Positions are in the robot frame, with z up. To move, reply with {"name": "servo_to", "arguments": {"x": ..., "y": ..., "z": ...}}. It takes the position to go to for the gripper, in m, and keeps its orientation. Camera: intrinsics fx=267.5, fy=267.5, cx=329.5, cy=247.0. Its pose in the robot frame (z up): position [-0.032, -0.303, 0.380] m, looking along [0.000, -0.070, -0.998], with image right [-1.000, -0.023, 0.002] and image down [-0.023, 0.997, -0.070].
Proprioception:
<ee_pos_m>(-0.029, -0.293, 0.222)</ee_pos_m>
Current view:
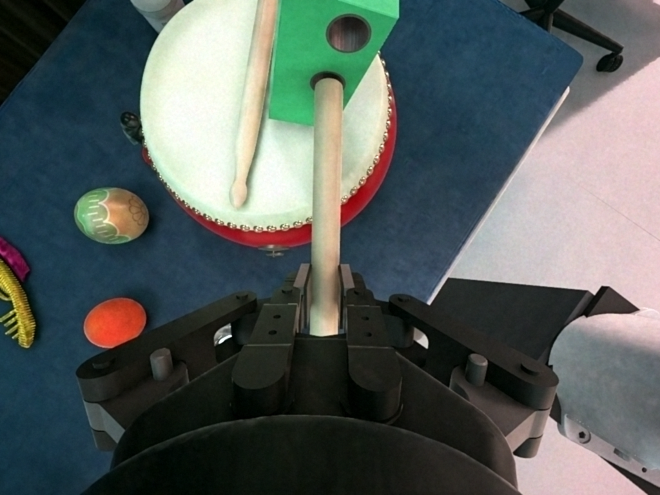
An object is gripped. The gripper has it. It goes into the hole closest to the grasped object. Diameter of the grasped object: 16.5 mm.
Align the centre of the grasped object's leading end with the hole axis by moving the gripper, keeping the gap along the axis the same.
{"name": "servo_to", "arguments": {"x": -0.028, "y": -0.293, "z": 0.214}}
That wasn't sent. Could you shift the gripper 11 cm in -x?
{"name": "servo_to", "arguments": {"x": -0.139, "y": -0.293, "z": 0.222}}
